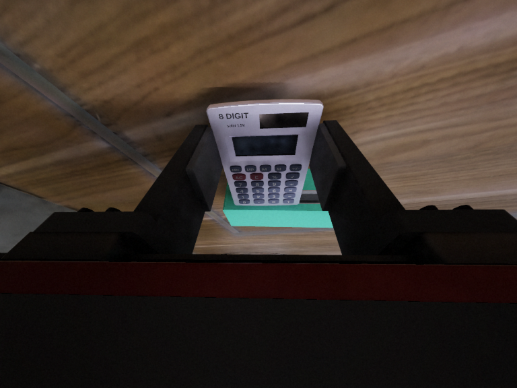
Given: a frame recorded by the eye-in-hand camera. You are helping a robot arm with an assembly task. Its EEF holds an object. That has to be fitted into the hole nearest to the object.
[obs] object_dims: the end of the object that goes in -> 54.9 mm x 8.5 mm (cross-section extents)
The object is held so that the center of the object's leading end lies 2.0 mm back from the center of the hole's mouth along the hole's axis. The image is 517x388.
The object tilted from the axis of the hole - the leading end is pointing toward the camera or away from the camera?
Toward
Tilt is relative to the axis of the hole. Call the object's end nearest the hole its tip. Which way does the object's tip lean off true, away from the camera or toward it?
Toward
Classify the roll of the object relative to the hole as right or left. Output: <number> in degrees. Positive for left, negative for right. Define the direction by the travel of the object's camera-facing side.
-2
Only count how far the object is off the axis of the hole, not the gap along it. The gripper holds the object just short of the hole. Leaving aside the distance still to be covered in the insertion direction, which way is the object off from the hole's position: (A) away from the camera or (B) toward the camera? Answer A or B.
B
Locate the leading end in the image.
(266, 202)
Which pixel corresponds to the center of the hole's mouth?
(295, 196)
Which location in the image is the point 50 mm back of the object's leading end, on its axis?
(265, 160)
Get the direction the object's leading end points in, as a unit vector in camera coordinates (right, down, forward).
[0.05, 0.59, 0.81]
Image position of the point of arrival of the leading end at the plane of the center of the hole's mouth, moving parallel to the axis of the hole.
(266, 204)
